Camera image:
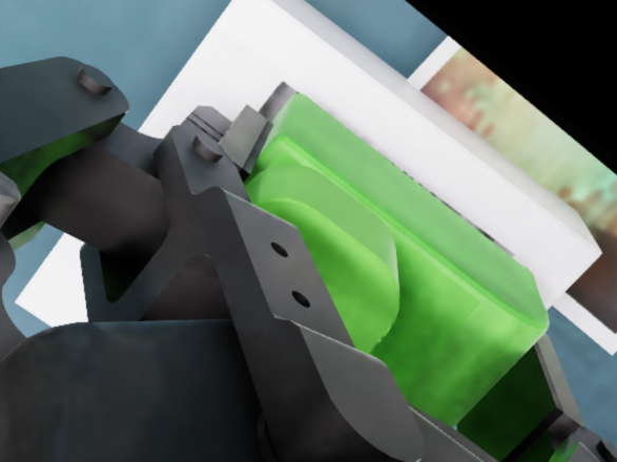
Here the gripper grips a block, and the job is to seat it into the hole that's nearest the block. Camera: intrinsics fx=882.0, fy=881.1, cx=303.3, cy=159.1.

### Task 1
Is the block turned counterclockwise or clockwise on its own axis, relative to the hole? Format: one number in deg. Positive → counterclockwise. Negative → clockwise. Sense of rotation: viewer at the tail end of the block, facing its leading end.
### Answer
-1

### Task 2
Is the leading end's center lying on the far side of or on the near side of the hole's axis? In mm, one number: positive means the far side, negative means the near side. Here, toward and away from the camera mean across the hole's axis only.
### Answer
-3.0

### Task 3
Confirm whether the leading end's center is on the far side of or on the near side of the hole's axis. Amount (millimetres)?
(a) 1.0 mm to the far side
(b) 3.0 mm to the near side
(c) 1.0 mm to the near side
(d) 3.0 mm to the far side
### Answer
b

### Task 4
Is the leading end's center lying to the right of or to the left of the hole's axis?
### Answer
Right

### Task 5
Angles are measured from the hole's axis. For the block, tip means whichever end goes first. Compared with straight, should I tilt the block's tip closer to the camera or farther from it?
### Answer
Closer to the camera.

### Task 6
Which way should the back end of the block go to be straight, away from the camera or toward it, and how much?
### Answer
Away from the camera, 3 degrees.
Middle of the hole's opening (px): [311, 275]
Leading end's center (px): [323, 289]
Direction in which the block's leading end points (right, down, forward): [0.07, -0.26, 0.96]
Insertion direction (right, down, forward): [0.07, -0.31, 0.95]
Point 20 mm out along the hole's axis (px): [306, 316]
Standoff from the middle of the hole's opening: 12.4 mm
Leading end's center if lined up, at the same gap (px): [308, 300]
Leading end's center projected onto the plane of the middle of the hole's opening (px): [326, 265]
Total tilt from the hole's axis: 3°
